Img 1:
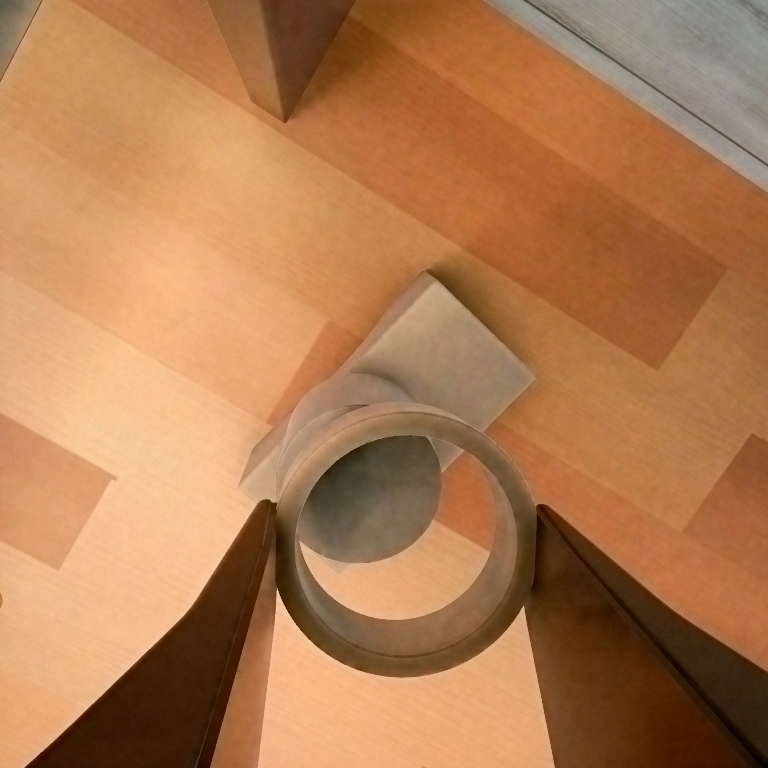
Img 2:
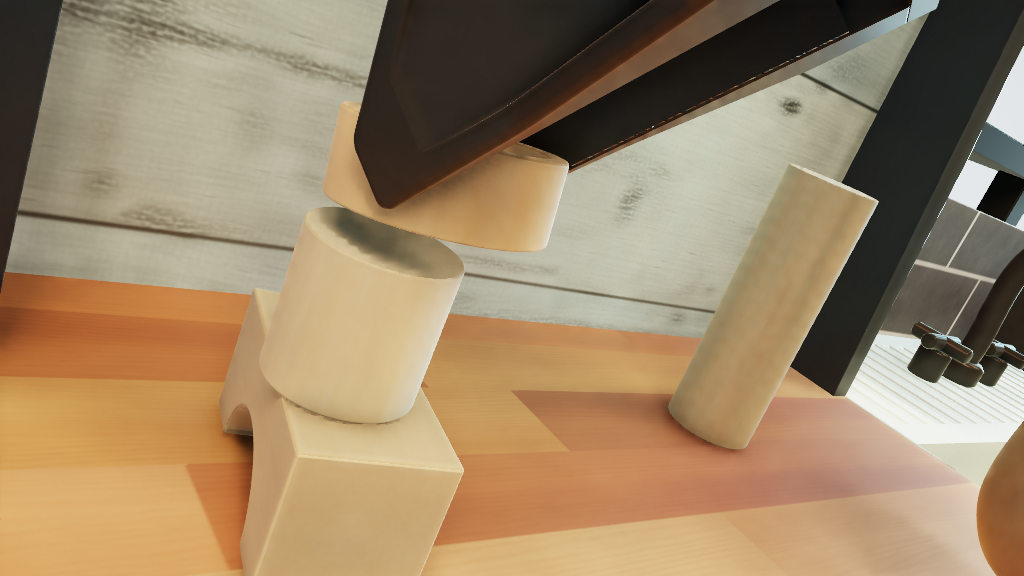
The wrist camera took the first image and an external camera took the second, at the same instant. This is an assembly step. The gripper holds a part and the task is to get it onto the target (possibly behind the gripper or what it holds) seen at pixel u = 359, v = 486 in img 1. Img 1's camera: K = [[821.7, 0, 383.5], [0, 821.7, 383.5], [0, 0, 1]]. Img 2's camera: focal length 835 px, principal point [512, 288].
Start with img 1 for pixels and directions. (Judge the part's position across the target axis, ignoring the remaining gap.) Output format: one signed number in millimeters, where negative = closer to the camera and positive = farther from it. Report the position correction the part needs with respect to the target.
-5
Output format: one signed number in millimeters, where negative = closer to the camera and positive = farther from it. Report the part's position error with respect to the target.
5
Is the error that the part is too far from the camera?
Yes
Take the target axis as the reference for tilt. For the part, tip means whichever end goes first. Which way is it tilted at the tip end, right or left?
left
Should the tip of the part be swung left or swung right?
It should be swung right.
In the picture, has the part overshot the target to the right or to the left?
It has overshot to the right.
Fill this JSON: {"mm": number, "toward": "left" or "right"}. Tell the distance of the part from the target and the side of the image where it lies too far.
{"mm": 6, "toward": "right"}
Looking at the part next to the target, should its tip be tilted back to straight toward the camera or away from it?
Its tip should be tilted back toward the camera.
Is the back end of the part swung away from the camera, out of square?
No
